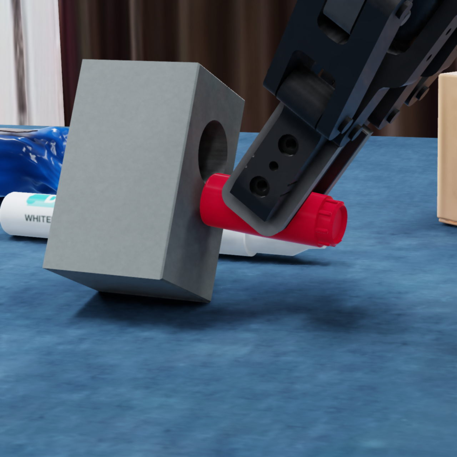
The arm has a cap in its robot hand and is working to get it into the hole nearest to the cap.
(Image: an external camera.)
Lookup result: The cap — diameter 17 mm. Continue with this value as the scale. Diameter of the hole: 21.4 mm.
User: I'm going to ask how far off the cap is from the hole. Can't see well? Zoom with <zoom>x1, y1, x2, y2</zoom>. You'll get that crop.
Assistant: <zoom>120, 50, 380, 310</zoom>
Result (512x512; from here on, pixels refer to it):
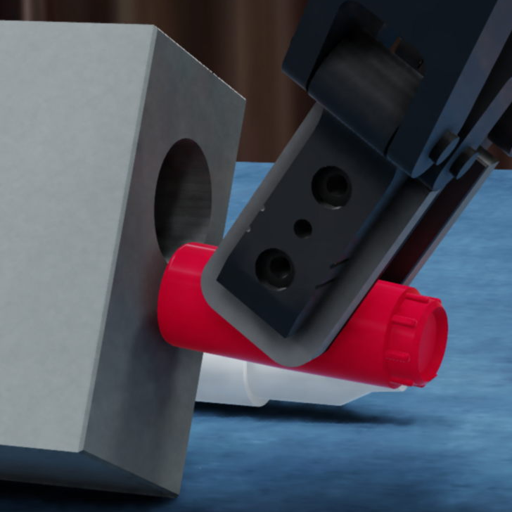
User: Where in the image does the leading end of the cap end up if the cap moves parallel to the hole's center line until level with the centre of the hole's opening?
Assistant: [163, 292]
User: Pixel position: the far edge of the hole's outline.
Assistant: [211, 207]
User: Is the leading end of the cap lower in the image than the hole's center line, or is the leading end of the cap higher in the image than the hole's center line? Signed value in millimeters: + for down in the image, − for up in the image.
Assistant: +14
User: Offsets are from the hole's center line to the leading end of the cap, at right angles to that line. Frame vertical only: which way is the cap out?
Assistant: Toward the bottom
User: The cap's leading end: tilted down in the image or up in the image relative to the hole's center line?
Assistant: up
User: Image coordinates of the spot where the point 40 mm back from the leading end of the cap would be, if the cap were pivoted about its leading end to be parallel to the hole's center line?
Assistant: [414, 310]
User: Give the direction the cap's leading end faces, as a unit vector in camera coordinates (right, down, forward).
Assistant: [-0.89, -0.19, 0.41]
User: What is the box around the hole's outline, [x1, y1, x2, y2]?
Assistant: [154, 138, 211, 270]
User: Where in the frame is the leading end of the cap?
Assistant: [181, 293]
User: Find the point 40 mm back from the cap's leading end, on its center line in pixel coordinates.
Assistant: [410, 339]
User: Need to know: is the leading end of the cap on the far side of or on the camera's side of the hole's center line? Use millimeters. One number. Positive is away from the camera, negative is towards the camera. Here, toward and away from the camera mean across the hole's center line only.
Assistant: -5
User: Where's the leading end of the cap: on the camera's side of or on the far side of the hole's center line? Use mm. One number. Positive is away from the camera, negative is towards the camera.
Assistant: -5
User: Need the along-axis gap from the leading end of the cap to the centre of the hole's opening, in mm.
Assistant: 3 mm
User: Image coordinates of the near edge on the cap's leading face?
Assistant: [158, 292]
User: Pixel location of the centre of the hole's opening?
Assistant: [183, 204]
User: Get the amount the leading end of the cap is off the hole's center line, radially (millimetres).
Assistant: 15 mm
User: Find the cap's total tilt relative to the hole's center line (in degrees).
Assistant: 6°
